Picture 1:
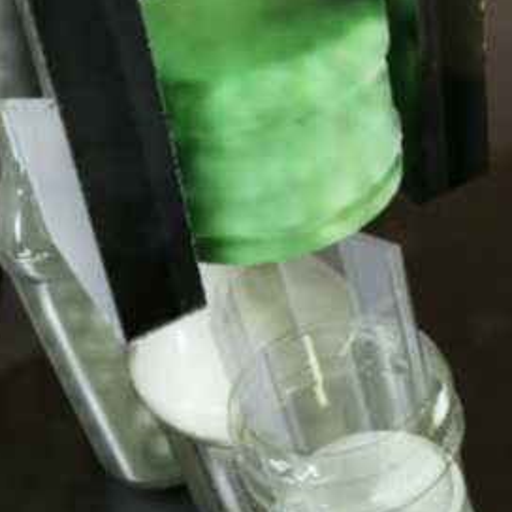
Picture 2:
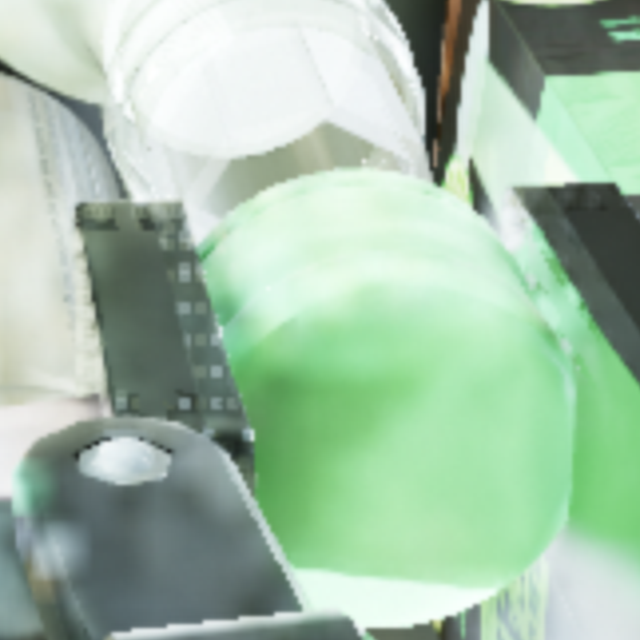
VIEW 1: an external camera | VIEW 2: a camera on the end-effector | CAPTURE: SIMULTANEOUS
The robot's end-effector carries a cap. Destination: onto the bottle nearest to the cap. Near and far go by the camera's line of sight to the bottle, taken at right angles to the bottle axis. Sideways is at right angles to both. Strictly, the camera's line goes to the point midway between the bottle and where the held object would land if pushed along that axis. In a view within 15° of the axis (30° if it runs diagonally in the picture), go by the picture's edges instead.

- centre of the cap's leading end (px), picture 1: [266, 182]
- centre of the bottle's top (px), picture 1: [306, 286]
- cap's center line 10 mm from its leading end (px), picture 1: [246, 85]
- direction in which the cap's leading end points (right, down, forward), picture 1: [0.13, 0.80, 0.58]
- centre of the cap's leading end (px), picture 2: [342, 333]
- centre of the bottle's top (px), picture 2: [308, 228]
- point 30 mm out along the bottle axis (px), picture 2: [403, 476]
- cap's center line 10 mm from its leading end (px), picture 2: [370, 405]
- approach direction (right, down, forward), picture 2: [-0.07, -0.46, 0.88]
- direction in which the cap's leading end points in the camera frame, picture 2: [-0.04, -0.38, 0.92]
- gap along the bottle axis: 0.0111 m
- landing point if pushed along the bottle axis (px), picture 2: [310, 249]
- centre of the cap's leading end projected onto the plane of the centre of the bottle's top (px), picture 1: [294, 279]
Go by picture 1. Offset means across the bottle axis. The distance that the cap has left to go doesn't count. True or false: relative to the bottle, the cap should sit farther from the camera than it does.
False
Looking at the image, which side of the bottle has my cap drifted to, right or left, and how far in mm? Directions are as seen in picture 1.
Left, 0.9 mm
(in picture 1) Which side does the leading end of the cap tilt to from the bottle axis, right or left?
left
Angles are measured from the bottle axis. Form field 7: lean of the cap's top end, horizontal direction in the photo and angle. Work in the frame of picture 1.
Right, 4°
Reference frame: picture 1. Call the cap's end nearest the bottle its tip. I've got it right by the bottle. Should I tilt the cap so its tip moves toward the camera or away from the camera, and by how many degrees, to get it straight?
Tip toward the camera, 4°
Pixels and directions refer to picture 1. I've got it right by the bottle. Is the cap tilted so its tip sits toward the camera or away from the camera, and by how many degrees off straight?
Tip away from the camera, 4°
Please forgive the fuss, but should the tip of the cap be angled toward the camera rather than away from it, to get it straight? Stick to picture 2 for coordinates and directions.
Yes
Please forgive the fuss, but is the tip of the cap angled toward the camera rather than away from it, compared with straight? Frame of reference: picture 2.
No
